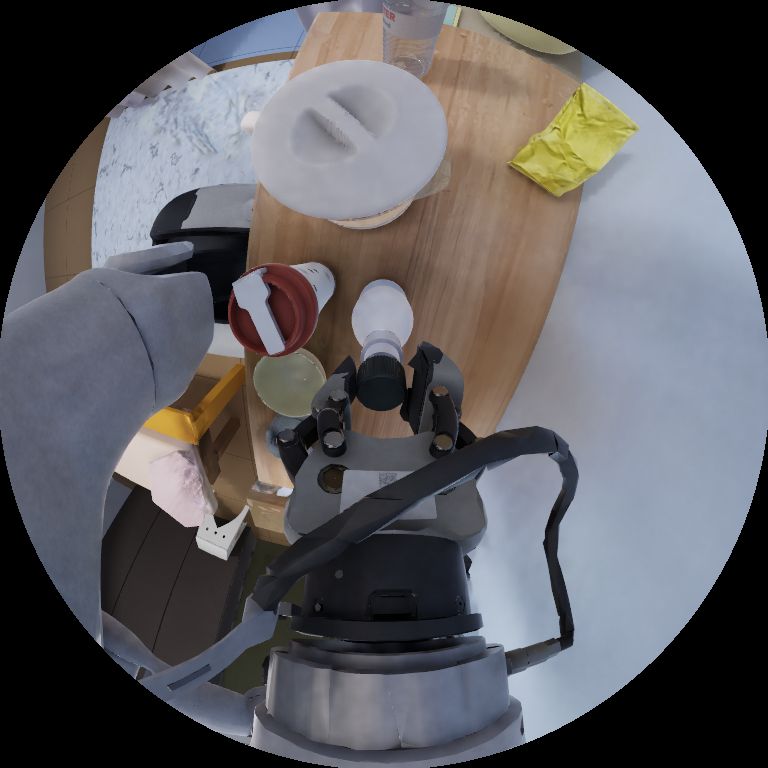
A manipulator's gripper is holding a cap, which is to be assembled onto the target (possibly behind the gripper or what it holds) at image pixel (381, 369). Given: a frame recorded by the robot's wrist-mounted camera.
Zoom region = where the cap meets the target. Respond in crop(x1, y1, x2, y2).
crop(330, 320, 430, 420)
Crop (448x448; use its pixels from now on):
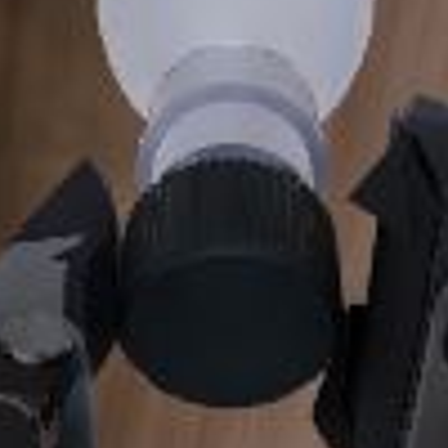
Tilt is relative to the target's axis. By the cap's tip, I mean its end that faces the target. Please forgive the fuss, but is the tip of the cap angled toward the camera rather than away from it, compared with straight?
Yes
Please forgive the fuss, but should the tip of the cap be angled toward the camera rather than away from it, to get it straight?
No
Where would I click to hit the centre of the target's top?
x=231, y=221
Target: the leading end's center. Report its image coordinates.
x=230, y=244
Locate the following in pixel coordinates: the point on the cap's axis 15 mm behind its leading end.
x=229, y=313
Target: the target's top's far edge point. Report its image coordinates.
x=229, y=295
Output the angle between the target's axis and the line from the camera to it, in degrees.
27°
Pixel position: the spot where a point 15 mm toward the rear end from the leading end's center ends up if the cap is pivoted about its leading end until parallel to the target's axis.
x=229, y=296
